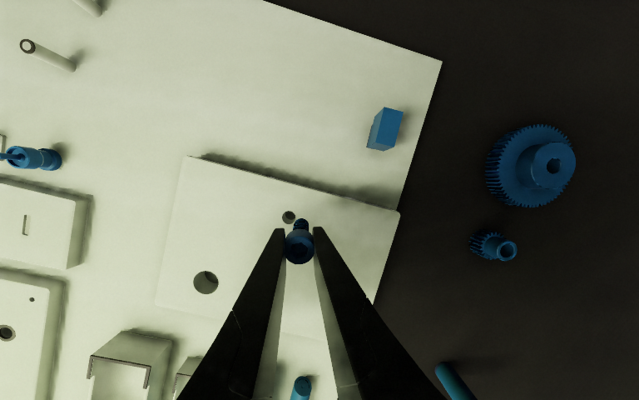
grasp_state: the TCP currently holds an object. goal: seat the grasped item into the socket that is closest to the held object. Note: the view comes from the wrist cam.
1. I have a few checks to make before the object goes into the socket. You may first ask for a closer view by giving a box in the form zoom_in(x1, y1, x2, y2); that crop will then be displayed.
zoom_in(250, 190, 350, 290)
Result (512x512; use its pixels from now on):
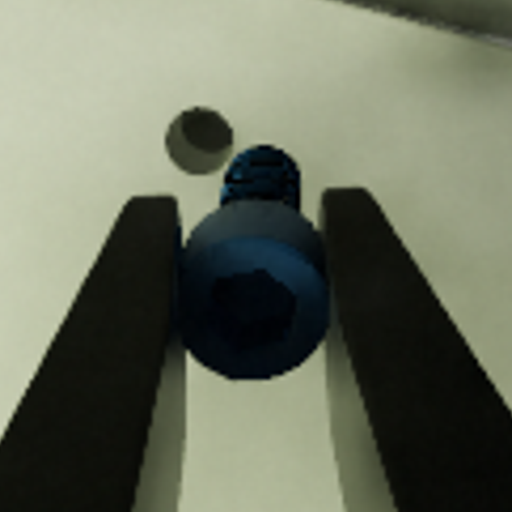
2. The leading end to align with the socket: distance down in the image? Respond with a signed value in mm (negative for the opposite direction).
0.5
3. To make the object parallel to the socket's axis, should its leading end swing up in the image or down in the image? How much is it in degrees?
Down, 8 deg
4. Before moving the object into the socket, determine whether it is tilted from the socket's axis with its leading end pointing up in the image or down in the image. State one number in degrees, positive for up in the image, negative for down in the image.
8
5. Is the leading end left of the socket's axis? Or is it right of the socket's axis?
Right
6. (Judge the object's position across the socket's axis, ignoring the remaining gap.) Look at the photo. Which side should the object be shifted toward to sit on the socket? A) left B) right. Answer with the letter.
A
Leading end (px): x=263, y=179
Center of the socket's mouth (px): x=200, y=141
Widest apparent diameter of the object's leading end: 77 px
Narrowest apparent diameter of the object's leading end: 71 px
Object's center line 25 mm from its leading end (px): x=253, y=292
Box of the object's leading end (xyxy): [224, 143, 301, 214]
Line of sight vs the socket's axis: 13 deg
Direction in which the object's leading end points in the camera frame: [-0.06, -0.24, 0.97]
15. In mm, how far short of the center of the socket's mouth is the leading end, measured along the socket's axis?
Hard to tell when looking along the axis: about 13 to 27 mm. A look from the side would settle it.
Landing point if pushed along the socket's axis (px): x=271, y=136
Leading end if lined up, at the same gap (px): x=175, y=185
